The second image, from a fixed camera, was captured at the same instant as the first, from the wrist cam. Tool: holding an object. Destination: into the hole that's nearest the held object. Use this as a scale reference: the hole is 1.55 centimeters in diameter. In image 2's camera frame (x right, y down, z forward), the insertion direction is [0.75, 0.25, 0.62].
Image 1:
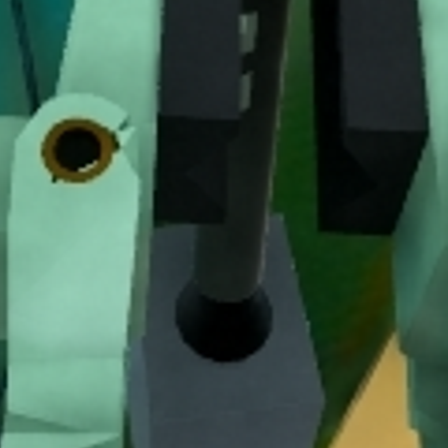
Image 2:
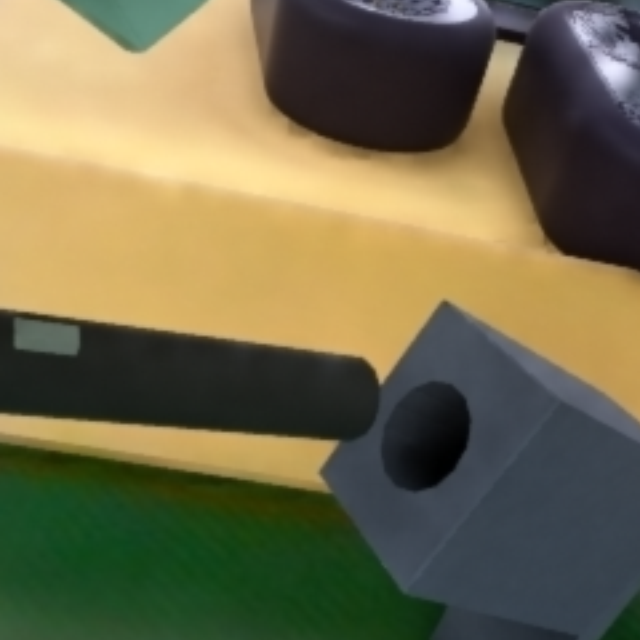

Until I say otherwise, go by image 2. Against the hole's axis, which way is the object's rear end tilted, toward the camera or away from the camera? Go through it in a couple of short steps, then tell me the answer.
If it were straight, the object would be seen about 49° from end-on
It's seen about 58° from end-on
Its rear end leans 58 - 49 = 9° away from the camera, so its leading end points toward the camera
=> away
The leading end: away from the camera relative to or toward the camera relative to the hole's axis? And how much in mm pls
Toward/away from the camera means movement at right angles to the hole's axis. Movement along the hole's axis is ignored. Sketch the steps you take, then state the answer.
Image 2: leading end at (361, 399), hole at (423, 435)
Image 1: leading end at (226, 280), hole at (223, 314)
Let g be the gap along the axis, d the offset away from image 2's camera, and s the offset downward in image 2
s ≈ -1.1 mm
In image 2 it looks 8.7 mm out along the axis: 0.69 g + 0.72 d = 8.7
In image 1 it looks -0.3 mm across the axis (right is positive): 0.81 d - 0.59 s = -0.3
Solving: g = 13.8 mm, d = -1.2 mm
=> 1.2 mm toward
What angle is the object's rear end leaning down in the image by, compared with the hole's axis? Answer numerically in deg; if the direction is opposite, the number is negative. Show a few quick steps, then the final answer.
Leading end at (361, 399)
30 mm back along its center line: (124, 374)
If it were straight, that would be at (157, 312)
The difference has a component of 71.8 px down in the image
At about 9.62 px/mm, that's 71.8 / 9.62 = 7.5 mm
Its rear end leans asin(7.5 / 30) = 14° that way, so its leading end points up in the image
=> 14
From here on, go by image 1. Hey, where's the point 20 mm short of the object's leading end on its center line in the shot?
(235, 176)
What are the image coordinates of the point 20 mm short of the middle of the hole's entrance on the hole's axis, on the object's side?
(232, 249)
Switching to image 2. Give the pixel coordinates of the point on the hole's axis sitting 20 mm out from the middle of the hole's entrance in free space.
(316, 390)
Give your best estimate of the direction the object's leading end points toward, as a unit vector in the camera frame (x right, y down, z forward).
[0.89, 0.05, 0.46]
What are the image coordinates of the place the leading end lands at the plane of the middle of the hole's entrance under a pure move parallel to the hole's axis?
(433, 430)
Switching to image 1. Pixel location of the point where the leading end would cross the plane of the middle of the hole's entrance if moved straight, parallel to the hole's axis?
(220, 324)
